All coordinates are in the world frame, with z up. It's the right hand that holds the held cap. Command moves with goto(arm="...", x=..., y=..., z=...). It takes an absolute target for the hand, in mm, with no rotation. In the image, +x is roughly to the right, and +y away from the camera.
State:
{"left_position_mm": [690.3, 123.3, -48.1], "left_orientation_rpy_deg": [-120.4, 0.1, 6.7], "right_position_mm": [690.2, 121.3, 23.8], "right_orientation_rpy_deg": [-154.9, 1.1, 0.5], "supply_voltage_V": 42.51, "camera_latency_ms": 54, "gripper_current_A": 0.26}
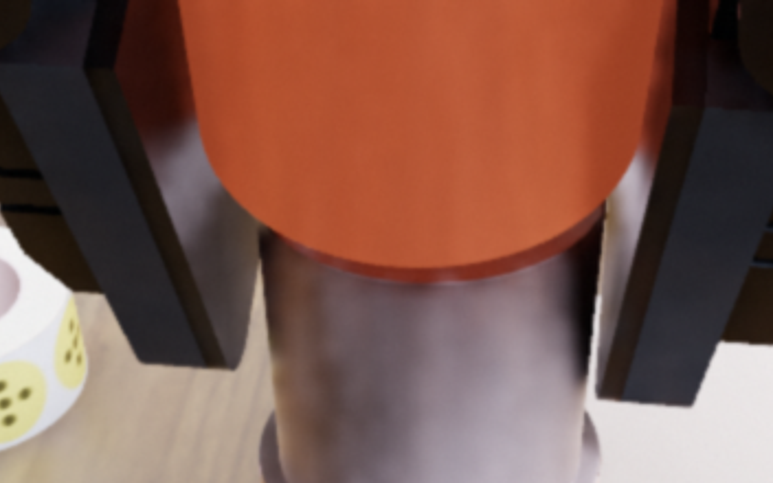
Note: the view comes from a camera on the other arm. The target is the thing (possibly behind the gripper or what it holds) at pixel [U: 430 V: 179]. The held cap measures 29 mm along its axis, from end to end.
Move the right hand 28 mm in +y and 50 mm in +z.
goto(arm="right", x=690.2, y=149.3, z=73.8)
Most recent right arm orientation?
[-154.9, 1.1, 0.5]
